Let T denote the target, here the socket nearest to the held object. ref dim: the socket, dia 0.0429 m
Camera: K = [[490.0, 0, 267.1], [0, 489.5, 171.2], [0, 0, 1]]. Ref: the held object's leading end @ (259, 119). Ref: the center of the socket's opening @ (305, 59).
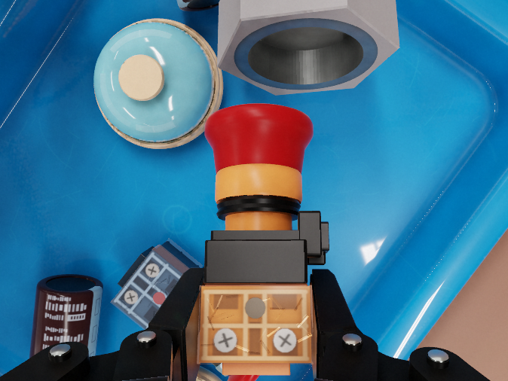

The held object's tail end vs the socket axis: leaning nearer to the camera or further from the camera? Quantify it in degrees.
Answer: 1 deg further
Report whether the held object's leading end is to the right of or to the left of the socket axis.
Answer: Left
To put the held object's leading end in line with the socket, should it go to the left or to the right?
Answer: Right
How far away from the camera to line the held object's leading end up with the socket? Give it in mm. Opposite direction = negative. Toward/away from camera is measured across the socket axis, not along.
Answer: 3
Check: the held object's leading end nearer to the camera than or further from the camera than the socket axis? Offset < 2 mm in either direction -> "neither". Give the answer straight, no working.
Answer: Nearer
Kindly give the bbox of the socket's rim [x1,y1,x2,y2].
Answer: [247, 26, 363, 84]
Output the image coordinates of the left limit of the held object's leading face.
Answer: (208, 120)
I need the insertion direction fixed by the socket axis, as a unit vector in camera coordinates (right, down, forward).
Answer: [0.00, -0.96, 0.27]
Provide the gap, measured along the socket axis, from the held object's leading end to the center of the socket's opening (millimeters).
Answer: 25
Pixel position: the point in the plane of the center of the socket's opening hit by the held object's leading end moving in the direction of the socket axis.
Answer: (259, 55)
